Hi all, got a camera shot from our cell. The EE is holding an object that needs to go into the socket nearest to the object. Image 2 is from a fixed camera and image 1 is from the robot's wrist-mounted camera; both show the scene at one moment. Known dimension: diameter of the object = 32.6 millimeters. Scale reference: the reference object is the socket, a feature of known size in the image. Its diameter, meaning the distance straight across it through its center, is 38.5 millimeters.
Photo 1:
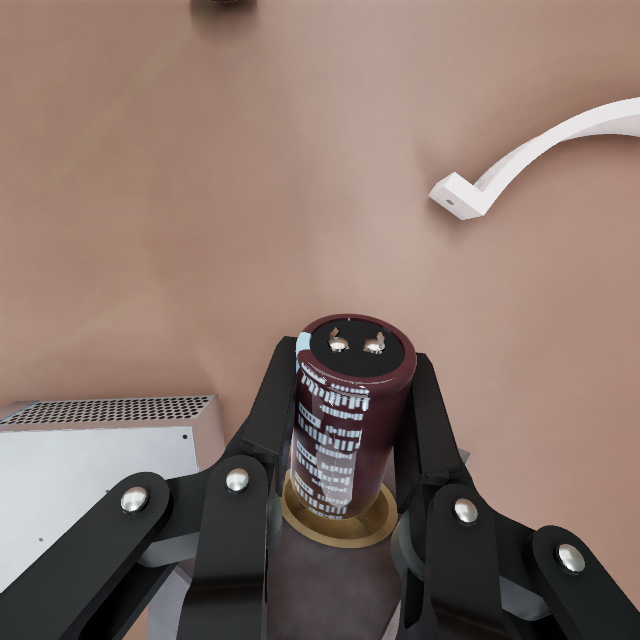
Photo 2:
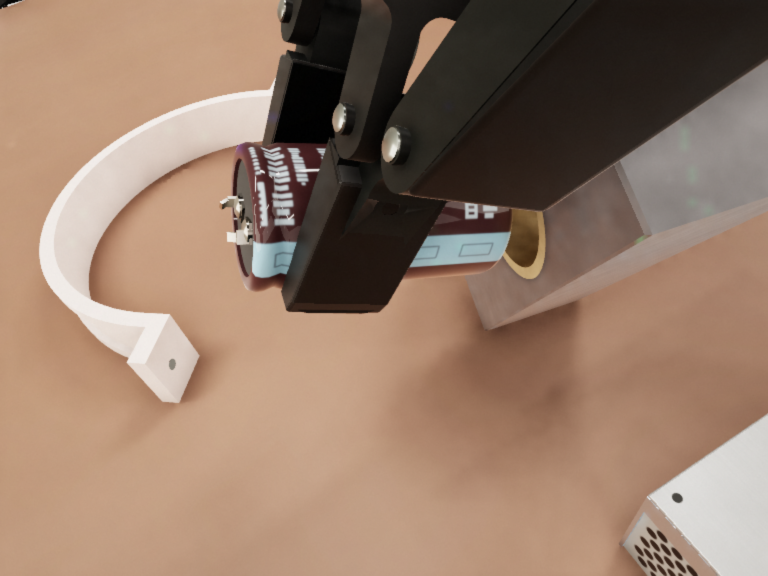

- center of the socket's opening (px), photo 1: [336, 496]
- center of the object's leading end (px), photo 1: [335, 476]
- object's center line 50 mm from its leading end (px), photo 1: [352, 373]
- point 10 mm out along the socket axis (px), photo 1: [340, 472]
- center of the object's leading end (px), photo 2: [477, 211]
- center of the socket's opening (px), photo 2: [504, 198]
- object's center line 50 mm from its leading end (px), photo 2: [289, 217]
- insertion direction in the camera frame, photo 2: [0.95, -0.31, 0.08]
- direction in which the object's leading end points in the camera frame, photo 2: [0.92, -0.08, 0.39]
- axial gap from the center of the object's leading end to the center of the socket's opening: 8.4 mm
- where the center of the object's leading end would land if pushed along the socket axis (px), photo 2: [507, 202]
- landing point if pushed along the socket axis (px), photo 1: [331, 496]

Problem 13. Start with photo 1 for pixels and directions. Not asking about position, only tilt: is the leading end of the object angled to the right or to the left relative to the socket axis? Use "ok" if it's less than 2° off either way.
ok

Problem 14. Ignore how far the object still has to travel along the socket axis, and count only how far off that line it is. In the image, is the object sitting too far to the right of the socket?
No

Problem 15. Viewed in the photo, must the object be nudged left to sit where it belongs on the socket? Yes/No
No

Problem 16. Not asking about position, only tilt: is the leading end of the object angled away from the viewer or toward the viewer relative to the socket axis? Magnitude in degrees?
away, 22°

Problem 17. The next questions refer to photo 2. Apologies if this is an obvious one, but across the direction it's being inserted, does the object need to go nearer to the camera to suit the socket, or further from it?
further

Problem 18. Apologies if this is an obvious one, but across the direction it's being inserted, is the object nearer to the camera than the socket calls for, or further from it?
nearer

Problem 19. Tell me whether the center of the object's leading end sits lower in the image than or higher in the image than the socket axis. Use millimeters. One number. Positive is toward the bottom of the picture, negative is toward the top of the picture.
1.2

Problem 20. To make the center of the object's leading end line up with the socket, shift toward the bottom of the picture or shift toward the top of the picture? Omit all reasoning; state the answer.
up
